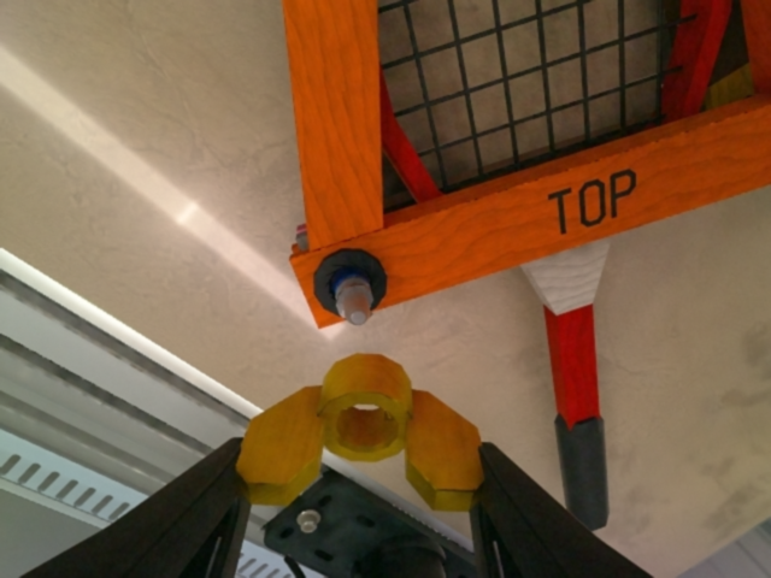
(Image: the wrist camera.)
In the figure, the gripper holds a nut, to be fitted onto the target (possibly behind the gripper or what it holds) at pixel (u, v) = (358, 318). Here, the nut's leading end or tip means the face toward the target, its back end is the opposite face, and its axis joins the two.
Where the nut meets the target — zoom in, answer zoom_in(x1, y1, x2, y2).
zoom_in(260, 280, 480, 500)
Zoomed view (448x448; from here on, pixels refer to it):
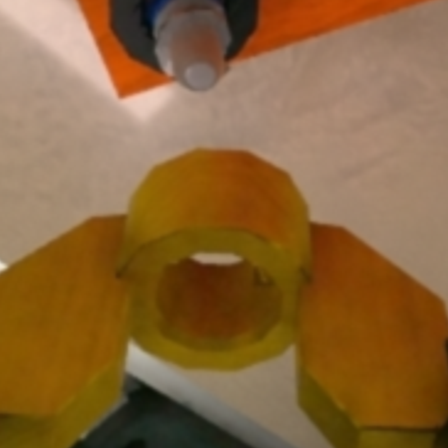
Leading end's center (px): (218, 217)
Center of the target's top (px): (200, 77)
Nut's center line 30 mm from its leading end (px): (206, 436)
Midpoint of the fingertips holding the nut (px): (212, 368)
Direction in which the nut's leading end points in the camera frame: [0.00, -0.48, 0.88]
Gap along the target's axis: 25 mm
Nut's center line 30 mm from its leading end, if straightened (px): (257, 420)
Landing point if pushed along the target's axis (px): (198, 114)
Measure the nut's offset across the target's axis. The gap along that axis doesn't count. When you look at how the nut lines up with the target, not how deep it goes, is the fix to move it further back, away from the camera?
No
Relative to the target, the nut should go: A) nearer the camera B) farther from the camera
A
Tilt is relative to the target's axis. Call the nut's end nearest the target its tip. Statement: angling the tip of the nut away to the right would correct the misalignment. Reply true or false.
false
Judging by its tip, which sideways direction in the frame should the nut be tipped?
Left
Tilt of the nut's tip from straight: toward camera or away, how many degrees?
Toward, 2°
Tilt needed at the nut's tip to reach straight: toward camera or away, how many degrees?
Away, 2°
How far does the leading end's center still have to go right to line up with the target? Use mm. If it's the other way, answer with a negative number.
+1
